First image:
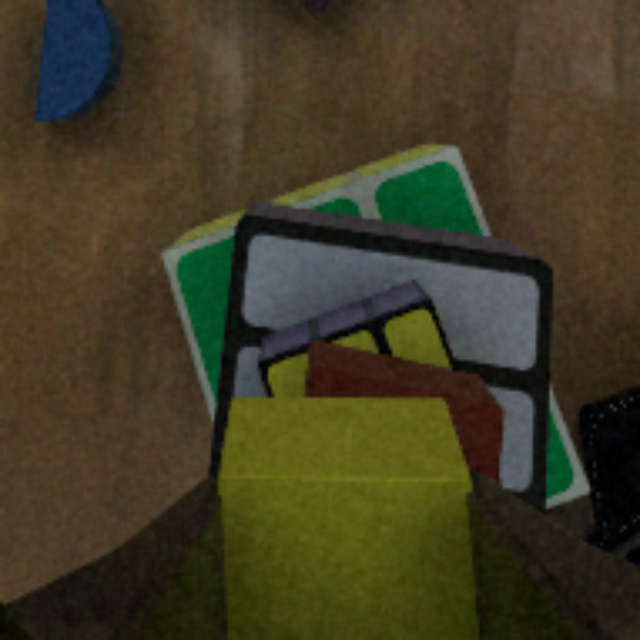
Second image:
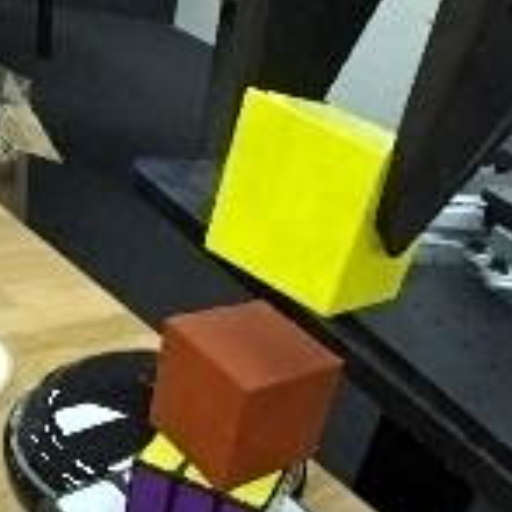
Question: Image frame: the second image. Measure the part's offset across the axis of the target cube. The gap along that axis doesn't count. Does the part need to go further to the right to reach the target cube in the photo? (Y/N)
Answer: N
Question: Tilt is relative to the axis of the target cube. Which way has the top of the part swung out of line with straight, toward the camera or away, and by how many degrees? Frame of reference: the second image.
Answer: Away from the camera, 5.7°
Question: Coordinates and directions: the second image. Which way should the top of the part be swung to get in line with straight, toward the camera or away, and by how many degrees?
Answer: Toward the camera, 5.7°
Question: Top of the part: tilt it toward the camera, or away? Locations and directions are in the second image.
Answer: Toward
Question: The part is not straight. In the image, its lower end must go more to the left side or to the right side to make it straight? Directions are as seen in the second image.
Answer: right
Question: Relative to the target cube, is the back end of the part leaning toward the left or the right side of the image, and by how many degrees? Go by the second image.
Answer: Toward the right side, 3.8 degrees
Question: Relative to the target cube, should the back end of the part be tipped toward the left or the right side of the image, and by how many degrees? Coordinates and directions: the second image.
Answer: Toward the left side, 3.8 degrees
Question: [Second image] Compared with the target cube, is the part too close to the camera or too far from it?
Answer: Too close
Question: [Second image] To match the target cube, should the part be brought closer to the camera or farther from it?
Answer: Farther
